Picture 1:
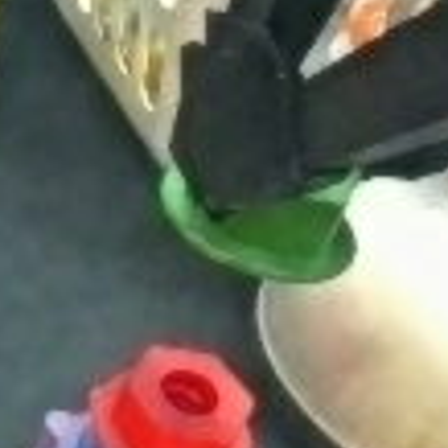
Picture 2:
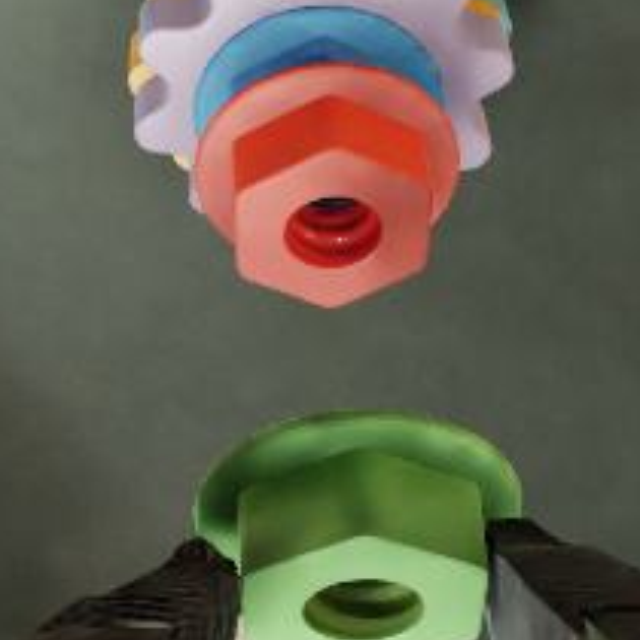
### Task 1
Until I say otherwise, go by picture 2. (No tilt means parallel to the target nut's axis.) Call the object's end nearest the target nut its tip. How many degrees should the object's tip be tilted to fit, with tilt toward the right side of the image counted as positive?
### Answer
-2°
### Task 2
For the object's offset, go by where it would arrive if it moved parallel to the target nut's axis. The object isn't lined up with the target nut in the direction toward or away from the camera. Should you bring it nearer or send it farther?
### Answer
Nearer
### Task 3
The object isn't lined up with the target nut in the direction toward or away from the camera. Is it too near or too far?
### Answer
Too far
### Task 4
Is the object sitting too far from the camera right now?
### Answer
Yes
